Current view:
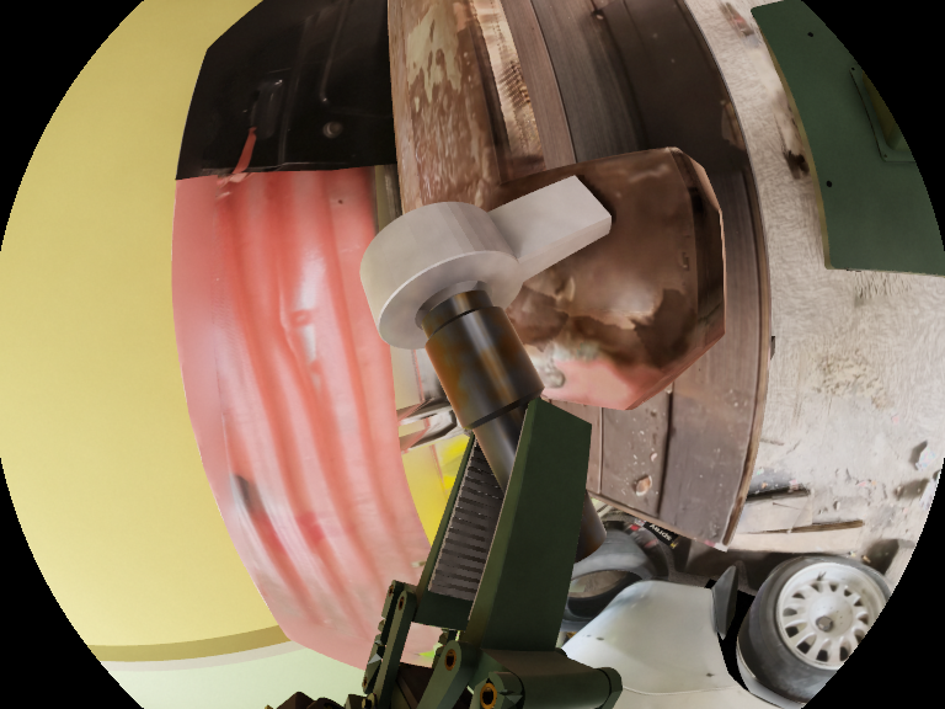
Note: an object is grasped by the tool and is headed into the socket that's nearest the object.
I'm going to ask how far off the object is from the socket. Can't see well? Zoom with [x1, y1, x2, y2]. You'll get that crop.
[340, 140, 650, 450]
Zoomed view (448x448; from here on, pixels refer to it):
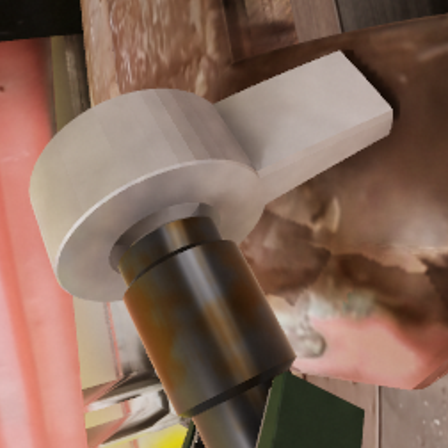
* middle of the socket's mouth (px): x=166, y=241
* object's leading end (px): x=164, y=240
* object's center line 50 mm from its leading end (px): x=248, y=407
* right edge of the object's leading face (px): x=208, y=218
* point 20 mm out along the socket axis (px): x=194, y=300
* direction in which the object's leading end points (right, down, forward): [-0.44, -0.88, 0.21]
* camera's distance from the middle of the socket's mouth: 13.9 cm
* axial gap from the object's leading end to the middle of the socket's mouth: 2.8 mm
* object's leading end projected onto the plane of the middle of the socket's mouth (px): x=160, y=232
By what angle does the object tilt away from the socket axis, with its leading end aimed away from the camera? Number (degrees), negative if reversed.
-7.4
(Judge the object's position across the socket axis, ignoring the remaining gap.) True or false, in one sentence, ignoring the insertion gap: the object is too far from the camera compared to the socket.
False, it is not too far from the camera.
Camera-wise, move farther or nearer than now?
Farther
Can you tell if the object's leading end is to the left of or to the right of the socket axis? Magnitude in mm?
left, 0.3 mm
